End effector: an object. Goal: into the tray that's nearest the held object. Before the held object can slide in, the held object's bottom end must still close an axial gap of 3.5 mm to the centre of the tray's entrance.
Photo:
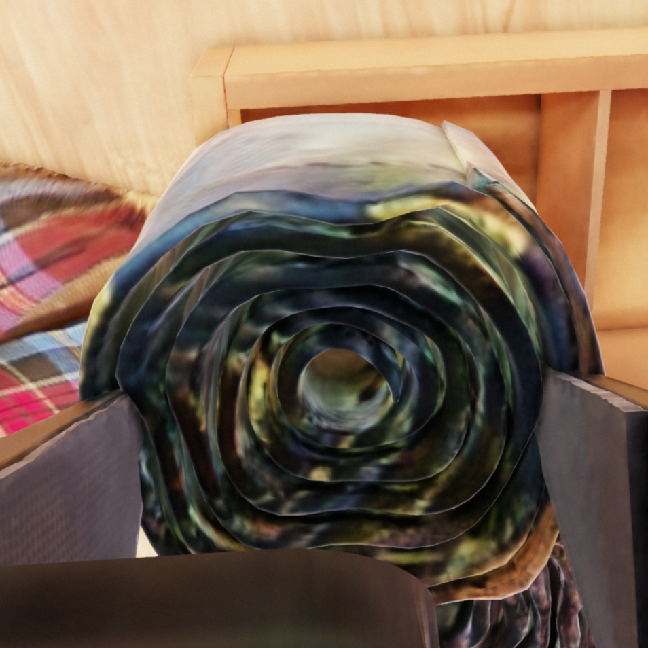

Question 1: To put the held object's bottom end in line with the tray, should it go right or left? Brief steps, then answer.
Leading end at (344, 286), tray at (418, 276)
Gap along the axis ≈ 3.5 mm
Pushed straight in, it lands at (342, 280)
Its miss has a component of 73.9 px left
Scale that way ≈ 4.31 px/mm
Offset = 73.9 / 4.31 = 17.1 mm
Final answer: Right
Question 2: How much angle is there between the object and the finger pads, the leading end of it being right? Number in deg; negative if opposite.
+1
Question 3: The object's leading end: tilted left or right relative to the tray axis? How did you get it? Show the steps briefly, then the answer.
Leading end at (344, 286)
50 mm back along its center line: (347, 398)
If it were straight, that would be at (363, 397)
The difference has a component of 15.3 px left
At about 5.74 px/mm, that's 15.3 / 5.74 = 2.7 mm
Its rear end leans asin(2.7 / 50) = 3° that way, so its leading end points right
Final answer: Right
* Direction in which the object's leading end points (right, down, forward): [-0.04, -0.42, 0.91]
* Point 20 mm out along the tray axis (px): (432, 311)
